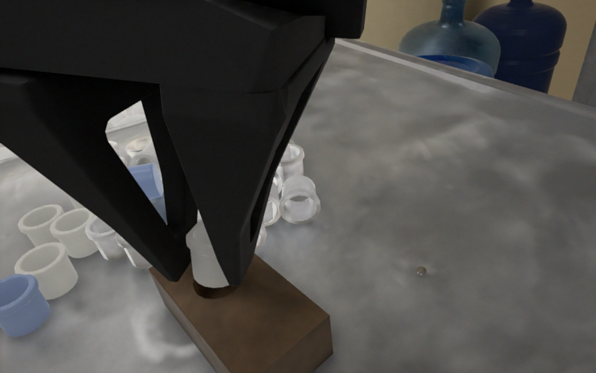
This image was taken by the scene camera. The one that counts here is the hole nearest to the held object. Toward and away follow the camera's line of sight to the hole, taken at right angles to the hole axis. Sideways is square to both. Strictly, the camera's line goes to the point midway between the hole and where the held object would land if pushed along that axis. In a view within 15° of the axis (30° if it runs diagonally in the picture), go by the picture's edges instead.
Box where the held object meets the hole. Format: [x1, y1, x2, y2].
[170, 230, 270, 330]
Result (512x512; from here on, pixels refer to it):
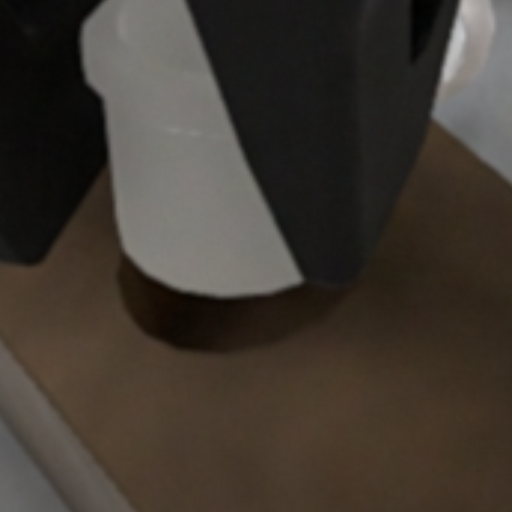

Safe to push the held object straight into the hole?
No. Tilt the held object's back end 12 degrees left and 5 degrees towards the camera, pivoting on its leading end. Then push it straight in.

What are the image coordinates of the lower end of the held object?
(244, 219)

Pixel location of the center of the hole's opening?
(247, 247)

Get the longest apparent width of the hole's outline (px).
270

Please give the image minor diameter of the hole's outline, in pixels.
185

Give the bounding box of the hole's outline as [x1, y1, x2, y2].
[115, 152, 377, 352]

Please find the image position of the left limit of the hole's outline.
(117, 295)

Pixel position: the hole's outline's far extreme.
(220, 162)

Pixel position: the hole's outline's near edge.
(277, 341)

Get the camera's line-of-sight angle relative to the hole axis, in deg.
45

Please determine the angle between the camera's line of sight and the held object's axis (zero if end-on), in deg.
53

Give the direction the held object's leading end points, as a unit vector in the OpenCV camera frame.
[-0.06, 0.91, 0.42]

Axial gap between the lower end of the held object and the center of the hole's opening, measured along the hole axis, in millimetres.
2.7 mm

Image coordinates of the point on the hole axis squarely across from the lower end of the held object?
(238, 220)

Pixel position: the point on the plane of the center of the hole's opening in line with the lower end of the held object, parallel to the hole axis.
(253, 246)
